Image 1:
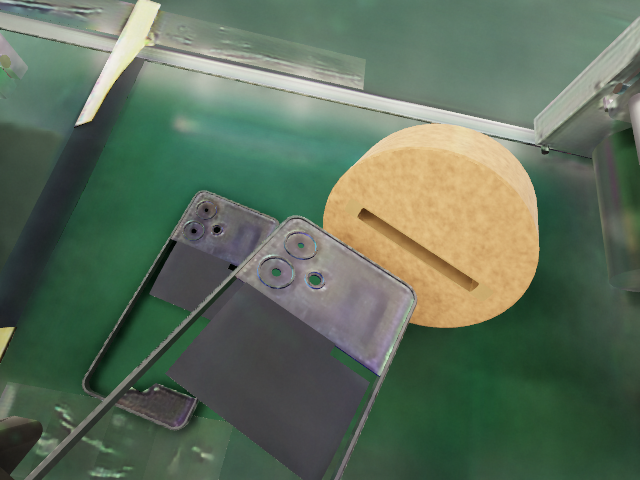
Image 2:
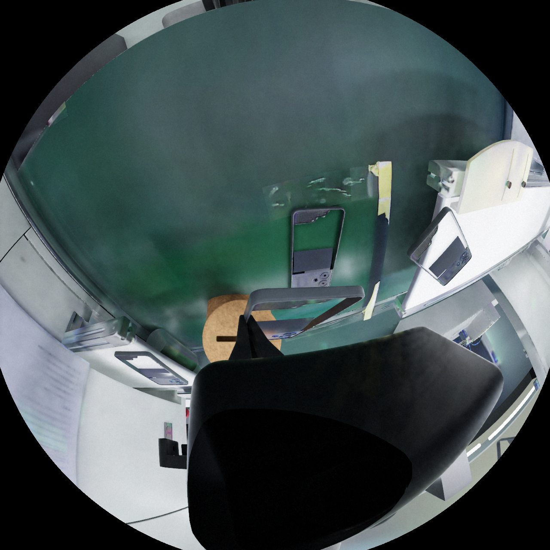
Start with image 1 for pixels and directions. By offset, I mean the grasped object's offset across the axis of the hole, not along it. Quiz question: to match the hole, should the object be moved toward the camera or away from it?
Away from it
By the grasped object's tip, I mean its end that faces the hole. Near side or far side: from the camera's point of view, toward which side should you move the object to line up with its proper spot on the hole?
Far side
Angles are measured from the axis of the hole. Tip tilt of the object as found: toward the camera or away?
As found, the tip is tilted 9° toward the camera.
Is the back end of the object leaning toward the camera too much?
No
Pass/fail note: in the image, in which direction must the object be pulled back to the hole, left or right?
Right
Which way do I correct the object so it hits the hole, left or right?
right
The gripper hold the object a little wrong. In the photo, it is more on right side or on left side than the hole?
Left side
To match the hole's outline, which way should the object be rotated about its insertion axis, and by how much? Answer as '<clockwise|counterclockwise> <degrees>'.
clockwise 2
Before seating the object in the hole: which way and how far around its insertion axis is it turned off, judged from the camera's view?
counterclockwise 2°
